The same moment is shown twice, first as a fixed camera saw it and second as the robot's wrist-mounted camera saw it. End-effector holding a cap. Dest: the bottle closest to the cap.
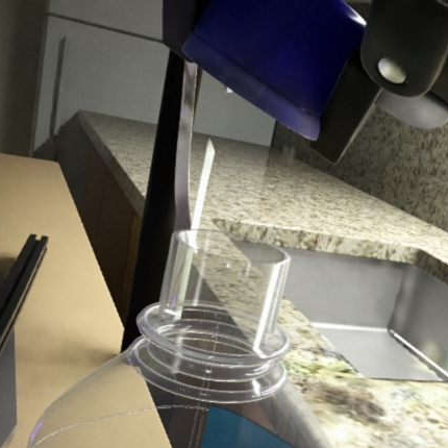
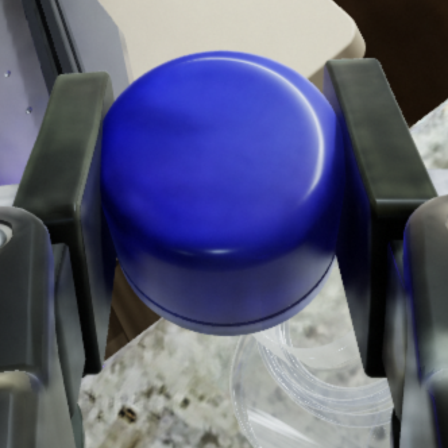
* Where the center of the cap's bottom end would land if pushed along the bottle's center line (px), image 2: (298, 298)
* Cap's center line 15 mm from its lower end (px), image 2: (219, 175)
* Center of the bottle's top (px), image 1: (232, 245)
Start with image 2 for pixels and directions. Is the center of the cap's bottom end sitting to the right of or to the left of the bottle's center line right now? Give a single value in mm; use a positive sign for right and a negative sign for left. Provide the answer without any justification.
-1.7
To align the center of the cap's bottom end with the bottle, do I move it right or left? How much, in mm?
1.7 mm right
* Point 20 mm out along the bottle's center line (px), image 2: (263, 239)
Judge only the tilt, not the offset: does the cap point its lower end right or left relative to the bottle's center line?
Left
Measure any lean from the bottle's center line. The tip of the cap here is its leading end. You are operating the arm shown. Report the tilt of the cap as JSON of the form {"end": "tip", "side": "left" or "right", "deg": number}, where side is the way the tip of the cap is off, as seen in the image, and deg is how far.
{"end": "tip", "side": "left", "deg": 21.0}
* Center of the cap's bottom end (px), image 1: (250, 96)
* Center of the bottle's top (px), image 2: (307, 283)
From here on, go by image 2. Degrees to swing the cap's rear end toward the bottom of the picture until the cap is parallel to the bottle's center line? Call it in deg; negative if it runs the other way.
+0.9
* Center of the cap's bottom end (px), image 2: (224, 229)
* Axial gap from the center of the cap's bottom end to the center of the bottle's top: 30.6 mm
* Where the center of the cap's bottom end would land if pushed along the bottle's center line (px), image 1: (221, 246)
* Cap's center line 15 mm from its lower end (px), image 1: (292, 28)
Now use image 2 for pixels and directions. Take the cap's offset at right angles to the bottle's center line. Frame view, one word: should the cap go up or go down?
up
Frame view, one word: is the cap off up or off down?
down
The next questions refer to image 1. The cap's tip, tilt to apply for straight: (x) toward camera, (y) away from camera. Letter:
x
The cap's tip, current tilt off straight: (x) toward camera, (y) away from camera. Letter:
y
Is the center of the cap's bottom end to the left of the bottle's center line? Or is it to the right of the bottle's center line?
Left
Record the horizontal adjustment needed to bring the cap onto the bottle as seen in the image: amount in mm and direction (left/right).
2.1 mm right
